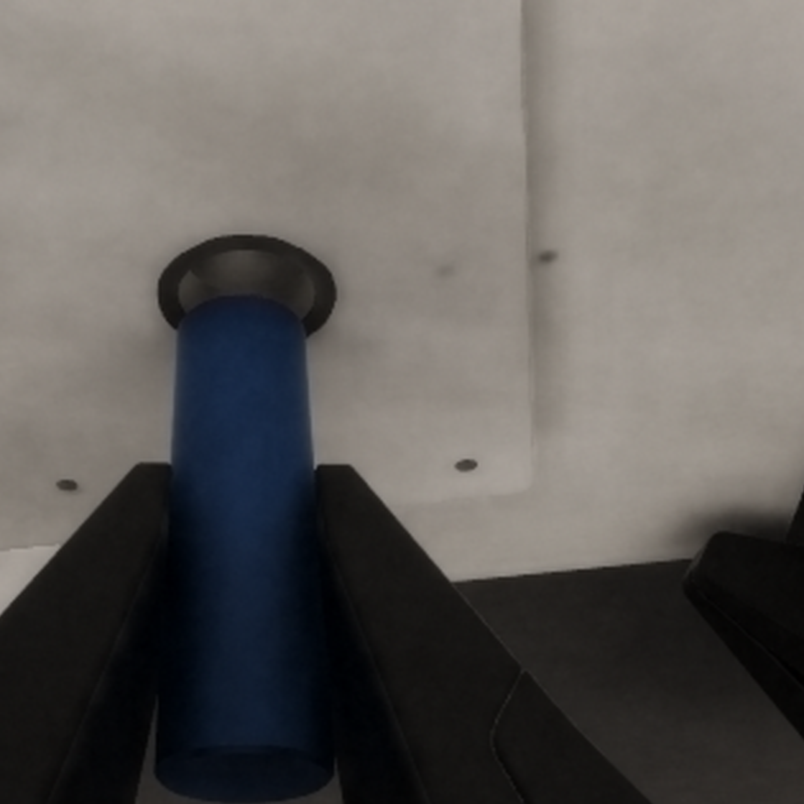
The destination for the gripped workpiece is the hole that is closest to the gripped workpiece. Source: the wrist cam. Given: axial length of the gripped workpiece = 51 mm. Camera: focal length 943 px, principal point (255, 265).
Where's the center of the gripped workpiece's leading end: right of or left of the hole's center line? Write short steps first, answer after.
Leading end at (241, 334), hole at (246, 298)
Gap along the axis ≈ 1.3 mm
Pushed straight in, it lands at (241, 326)
Its miss has a component of 4.9 px left
Scale that way ≈ 8.08 px/mm
Offset = 4.9 / 8.08 = 0.6 mm
Answer: Left
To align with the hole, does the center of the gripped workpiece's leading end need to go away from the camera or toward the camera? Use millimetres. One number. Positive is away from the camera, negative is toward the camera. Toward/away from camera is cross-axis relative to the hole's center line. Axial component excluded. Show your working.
Leading end at (241, 334), hole at (246, 298)
Gap along the axis ≈ 1.3 mm
Pushed straight in, it lands at (241, 326)
Its miss has a component of 28.6 px away from the camera
Scale that way ≈ 5.26 px/mm
Offset = 28.6 / 5.26 = 5.4 mm
Answer: -5.4
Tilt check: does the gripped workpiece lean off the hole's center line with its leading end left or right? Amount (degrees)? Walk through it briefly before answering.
Leading end at (241, 334)
50 mm back along its center line: (239, 771)
If it were straight, that would be at (234, 773)
The difference has a component of 5.3 px right
At about 11.32 px/mm, that's 5.3 / 11.32 = 0.5 mm
Its tail end leans asin(0.5 / 50) = 1° that way, so its leading end points left
Answer: Left, 1°
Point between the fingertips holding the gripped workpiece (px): (255, 484)
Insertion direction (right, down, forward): [0.00, -0.73, 0.69]
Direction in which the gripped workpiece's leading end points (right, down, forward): [-0.01, -0.72, 0.69]
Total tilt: 1°
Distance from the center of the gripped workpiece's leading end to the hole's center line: 5.5 mm
